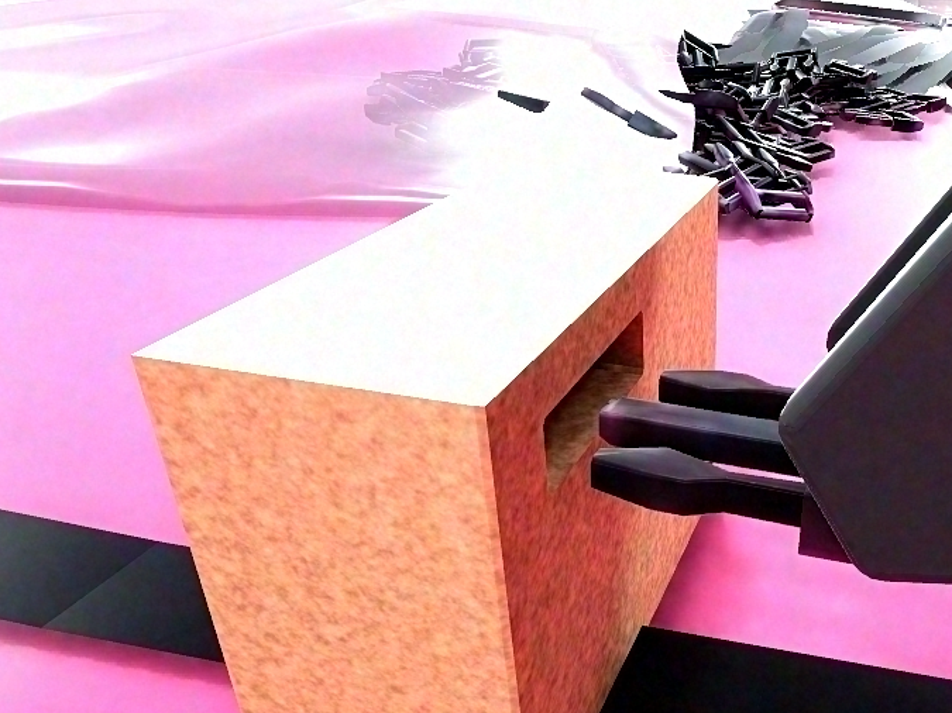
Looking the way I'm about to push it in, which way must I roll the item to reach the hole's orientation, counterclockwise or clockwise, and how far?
Counterclockwise, 3°.
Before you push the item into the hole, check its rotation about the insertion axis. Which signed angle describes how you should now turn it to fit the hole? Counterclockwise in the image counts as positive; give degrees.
+3°
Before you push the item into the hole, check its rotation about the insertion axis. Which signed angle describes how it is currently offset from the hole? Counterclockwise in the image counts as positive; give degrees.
-3°
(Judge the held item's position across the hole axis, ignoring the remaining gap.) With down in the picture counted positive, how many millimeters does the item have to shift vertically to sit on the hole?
-2 mm
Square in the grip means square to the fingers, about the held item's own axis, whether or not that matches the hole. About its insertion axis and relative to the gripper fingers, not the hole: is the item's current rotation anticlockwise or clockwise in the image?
anticlockwise
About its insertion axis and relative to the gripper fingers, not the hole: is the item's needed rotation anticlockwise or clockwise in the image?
clockwise
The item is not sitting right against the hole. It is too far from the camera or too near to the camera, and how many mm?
Too near to the camera, by 6 mm.
